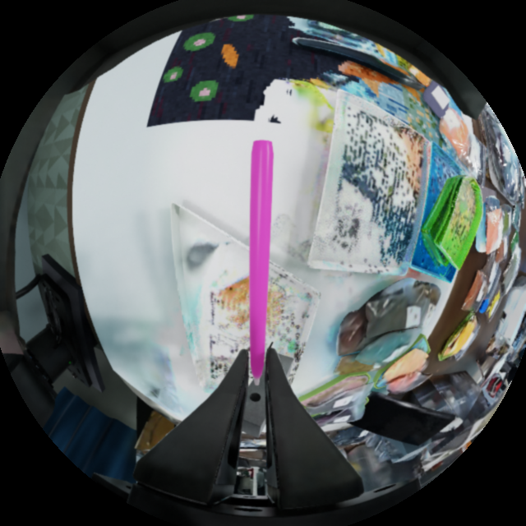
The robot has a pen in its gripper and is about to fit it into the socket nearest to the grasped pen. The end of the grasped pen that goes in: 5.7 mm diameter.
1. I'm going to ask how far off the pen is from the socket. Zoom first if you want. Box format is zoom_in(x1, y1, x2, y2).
zoom_in(210, 330, 310, 430)
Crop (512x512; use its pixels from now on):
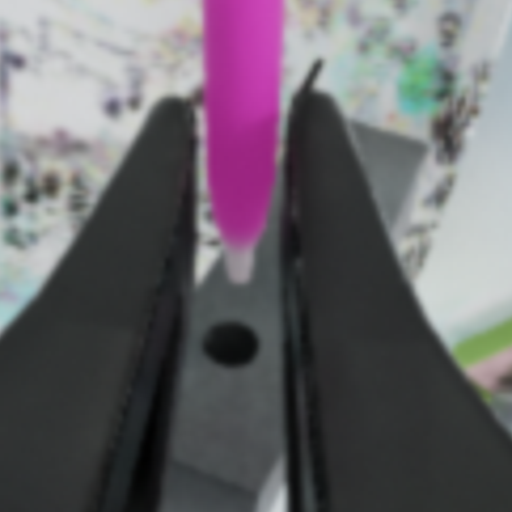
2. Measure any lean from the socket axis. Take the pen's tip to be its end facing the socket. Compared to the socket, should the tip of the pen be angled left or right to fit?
Left.
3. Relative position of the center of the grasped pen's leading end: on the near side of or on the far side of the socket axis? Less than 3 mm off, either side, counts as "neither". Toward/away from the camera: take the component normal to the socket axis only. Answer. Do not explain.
far side
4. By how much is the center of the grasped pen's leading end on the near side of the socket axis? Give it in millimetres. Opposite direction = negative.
-4.3
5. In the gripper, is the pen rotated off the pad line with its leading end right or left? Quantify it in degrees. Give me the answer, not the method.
0 degrees
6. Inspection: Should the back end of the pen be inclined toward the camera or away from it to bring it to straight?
The back end should be inclined 6° away from the camera.
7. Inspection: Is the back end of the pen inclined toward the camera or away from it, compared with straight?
The back end is inclined 6° toward the camera.
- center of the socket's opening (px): (231, 344)
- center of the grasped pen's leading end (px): (239, 274)
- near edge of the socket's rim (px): (228, 366)
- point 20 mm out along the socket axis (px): (241, 250)
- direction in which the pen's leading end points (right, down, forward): [-0.03, 0.92, 0.39]
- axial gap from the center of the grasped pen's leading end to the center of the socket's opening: 9.7 mm
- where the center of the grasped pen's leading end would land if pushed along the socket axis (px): (234, 317)
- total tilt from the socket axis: 7 degrees
